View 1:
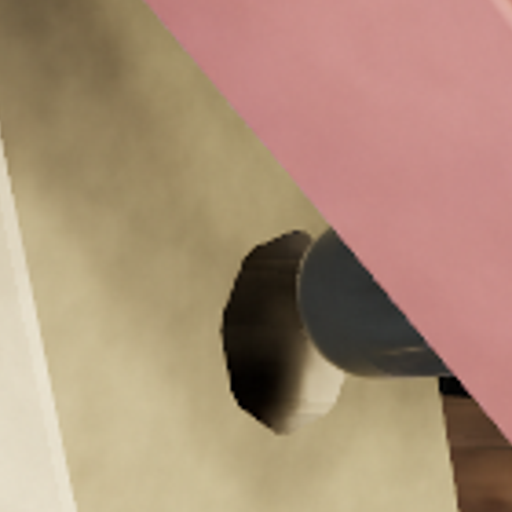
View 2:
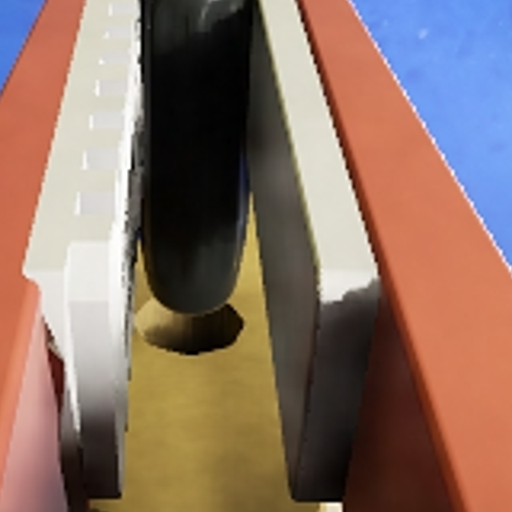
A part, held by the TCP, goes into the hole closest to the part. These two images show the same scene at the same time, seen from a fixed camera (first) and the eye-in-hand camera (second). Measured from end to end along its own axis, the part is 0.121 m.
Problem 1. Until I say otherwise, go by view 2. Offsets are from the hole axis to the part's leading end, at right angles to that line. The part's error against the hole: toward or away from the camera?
Toward
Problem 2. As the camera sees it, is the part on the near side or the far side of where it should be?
the near side
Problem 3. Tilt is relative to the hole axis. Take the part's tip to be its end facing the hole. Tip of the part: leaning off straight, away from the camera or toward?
Away
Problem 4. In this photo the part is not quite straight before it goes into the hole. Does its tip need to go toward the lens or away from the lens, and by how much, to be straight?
Toward the lens, 14°
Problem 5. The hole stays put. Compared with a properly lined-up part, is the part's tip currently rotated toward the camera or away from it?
The tip is rotated 14° away from the camera.
